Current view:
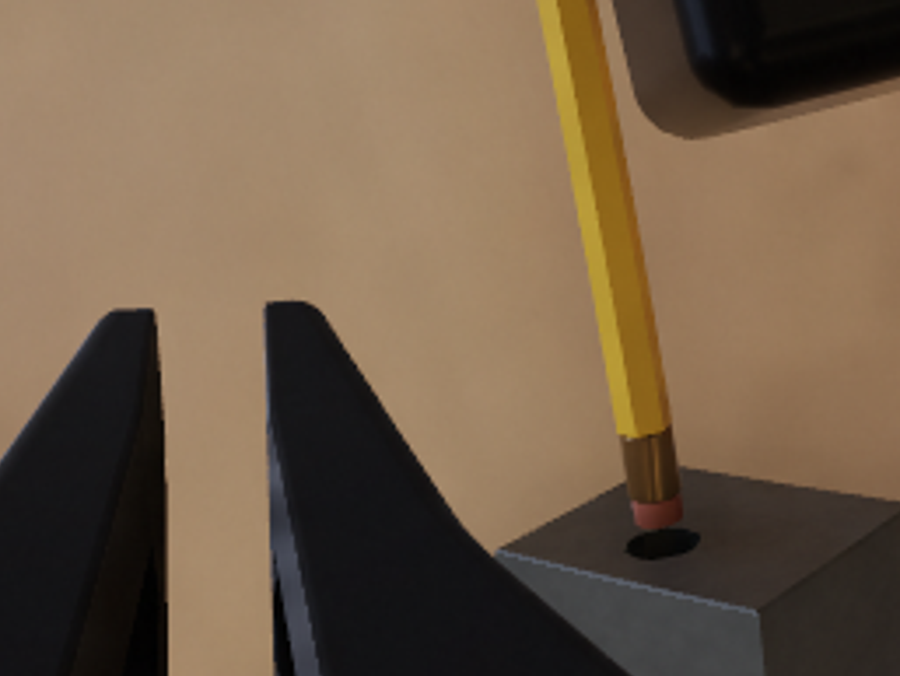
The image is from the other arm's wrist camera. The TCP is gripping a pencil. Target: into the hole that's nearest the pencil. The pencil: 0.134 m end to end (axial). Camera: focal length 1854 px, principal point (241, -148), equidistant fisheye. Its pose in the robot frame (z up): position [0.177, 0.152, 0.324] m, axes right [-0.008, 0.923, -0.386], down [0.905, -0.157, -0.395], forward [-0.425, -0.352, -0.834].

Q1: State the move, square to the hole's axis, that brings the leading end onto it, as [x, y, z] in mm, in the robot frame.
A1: [0.9, 0.3, 1.8]
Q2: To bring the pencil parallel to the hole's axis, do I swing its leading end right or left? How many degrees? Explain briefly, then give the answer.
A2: Leading end at (660, 519)
50 mm back along its center line: (600, 177)
If it were straight, that would be at (613, 175)
The difference has a component of 13.1 px left
At about 7.49 px/mm, that's 13.1 / 7.49 = 1.7 mm
Its tail end leans asin(1.7 / 50) = 2° that way, so its leading end points right
Answer: left, 2°
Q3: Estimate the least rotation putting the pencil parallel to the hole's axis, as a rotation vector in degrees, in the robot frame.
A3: [-1, 0, -2]
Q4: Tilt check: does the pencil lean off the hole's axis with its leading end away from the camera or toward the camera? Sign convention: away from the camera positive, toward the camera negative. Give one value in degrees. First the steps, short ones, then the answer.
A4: If it were straight, the pencil would be seen about 67° from end-on
It's seen about 68° from end-on
Its tail end leans 68 - 67 = 1° away from the camera, so its leading end points toward the camera
Answer: -1
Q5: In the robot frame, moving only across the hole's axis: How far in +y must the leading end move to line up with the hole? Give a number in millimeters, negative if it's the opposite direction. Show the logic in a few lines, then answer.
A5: Move right ≈ -0.1 mm, along [-0.09, 0.98, -0.17]
Move away from the camera ≈ -2.1 mm, along [-0.45, -0.19, -0.87]
y: -0.1 × 0.98 + -2.1 × -0.19 = 0.3 mm
Answer: +0.3
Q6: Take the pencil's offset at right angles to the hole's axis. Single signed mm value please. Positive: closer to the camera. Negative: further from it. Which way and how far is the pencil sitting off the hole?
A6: -2.1
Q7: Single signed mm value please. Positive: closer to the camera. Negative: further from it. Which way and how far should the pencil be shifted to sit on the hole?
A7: 2.1
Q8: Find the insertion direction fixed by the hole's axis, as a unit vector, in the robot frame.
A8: [0.89, 0.00, -0.46]
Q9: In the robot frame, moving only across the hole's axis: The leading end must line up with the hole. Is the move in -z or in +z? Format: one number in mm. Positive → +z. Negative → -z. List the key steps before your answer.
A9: Move right ≈ -0.1 mm, along [-0.09, 0.98, -0.17]
Move away from the camera ≈ -2.1 mm, along [-0.45, -0.19, -0.87]
z: -0.1 × -0.17 + -2.1 × -0.87 = 1.8 mm
Answer: +1.8
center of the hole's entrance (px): (662, 543)
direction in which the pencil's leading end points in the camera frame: [0.20, 0.98, -0.01]
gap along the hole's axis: 2.8 mm
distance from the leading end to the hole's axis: 2.1 mm
